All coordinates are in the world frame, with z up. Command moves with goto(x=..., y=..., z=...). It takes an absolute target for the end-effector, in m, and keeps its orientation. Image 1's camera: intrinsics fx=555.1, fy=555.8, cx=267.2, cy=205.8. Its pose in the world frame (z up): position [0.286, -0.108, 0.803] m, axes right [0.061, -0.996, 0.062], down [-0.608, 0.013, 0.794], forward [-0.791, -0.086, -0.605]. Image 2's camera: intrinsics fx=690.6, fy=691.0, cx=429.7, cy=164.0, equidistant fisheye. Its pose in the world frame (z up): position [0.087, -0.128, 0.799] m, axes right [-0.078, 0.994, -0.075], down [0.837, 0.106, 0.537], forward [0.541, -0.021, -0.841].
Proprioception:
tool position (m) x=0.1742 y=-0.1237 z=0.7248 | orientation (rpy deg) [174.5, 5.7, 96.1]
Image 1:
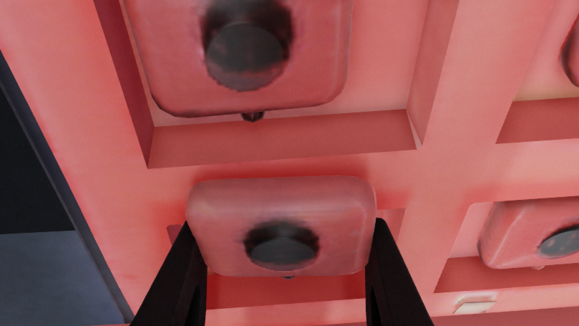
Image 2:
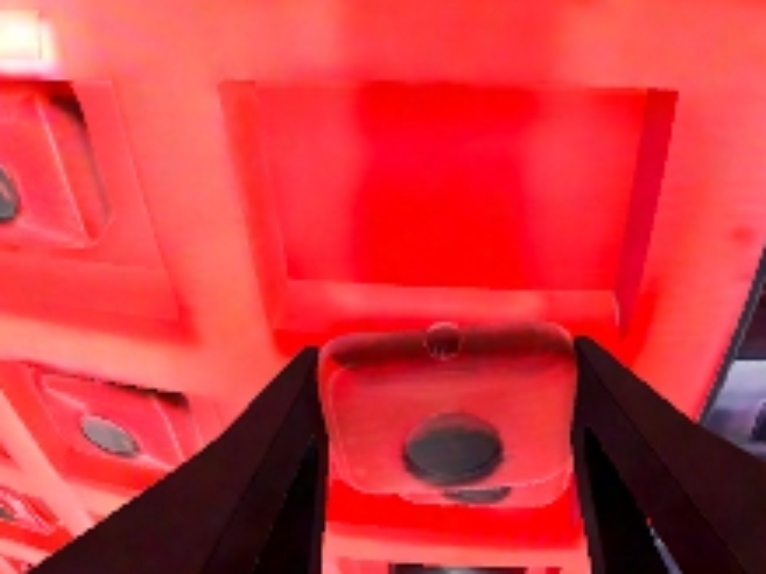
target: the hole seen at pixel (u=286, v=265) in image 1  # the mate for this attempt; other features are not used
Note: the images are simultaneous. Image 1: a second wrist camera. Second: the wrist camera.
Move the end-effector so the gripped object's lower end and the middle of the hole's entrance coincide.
goto(x=0.1422, y=-0.1278, z=0.7189)
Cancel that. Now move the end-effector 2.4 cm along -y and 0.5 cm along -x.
goto(x=0.1692, y=-0.1477, z=0.7248)
